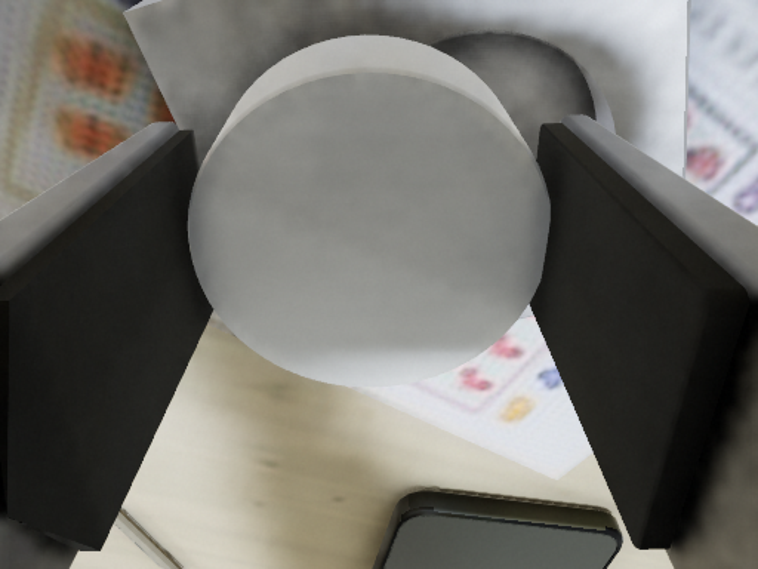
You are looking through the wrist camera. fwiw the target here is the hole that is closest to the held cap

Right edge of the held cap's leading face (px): (522, 165)

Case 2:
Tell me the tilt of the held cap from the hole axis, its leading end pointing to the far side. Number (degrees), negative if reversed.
1
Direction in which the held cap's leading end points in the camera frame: [-0.02, -0.55, 0.83]
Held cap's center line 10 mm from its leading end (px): (370, 225)
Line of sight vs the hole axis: 27°
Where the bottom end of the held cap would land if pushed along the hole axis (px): (369, 162)
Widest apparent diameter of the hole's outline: 287 px
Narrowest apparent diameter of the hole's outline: 252 px
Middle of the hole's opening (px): (474, 178)
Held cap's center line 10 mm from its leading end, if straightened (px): (370, 226)

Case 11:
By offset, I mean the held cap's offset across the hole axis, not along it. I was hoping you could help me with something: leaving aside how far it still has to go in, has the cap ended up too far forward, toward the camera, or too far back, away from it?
forward
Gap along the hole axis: 15.1 mm
